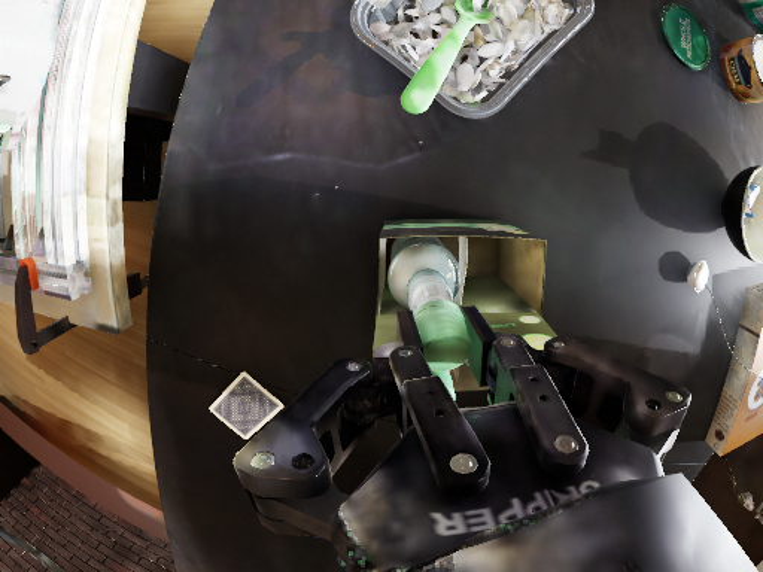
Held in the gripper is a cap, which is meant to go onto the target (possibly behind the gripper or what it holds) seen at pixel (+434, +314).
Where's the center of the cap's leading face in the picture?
[435, 319]
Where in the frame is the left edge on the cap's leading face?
[410, 325]
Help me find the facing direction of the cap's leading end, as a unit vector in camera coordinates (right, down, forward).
[-0.07, -0.64, 0.77]
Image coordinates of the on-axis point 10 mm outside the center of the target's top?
[436, 321]
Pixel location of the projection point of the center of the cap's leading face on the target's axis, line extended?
[436, 322]
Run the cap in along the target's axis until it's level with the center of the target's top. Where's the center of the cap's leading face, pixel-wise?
[433, 311]
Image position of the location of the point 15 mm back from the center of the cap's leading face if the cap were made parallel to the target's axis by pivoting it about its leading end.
[439, 331]
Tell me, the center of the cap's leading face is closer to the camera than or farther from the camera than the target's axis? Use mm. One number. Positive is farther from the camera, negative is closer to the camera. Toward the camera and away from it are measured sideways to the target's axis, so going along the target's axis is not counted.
-2
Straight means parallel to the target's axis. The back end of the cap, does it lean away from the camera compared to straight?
Yes
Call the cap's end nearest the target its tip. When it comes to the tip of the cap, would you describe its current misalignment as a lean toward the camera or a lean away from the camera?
Toward
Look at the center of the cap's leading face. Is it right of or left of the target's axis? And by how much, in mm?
0 mm
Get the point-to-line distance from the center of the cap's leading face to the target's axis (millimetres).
2
